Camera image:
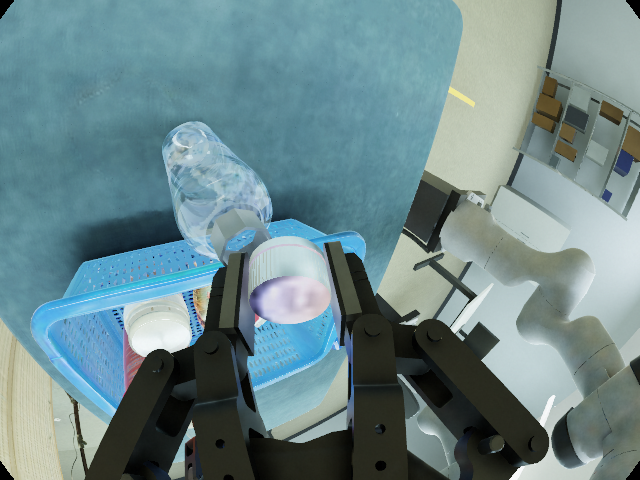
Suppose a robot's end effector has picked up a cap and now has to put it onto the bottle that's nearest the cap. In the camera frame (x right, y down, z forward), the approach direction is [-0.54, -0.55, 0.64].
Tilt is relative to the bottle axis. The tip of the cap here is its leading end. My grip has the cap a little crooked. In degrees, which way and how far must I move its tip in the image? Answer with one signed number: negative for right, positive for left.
24°
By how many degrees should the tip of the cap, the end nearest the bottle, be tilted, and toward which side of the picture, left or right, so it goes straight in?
24° to the left
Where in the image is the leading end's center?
(287, 265)
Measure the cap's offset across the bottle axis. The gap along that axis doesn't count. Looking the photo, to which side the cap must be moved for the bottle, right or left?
Left
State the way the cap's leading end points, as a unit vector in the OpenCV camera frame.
[-0.13, -0.65, 0.75]
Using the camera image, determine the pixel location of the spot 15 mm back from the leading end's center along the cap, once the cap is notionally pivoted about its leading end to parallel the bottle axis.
(305, 288)
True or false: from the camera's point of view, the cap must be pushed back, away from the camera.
False
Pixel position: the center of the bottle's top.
(247, 251)
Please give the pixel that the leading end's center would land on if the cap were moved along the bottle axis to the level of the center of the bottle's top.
(271, 244)
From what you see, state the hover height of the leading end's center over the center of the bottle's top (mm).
16.0
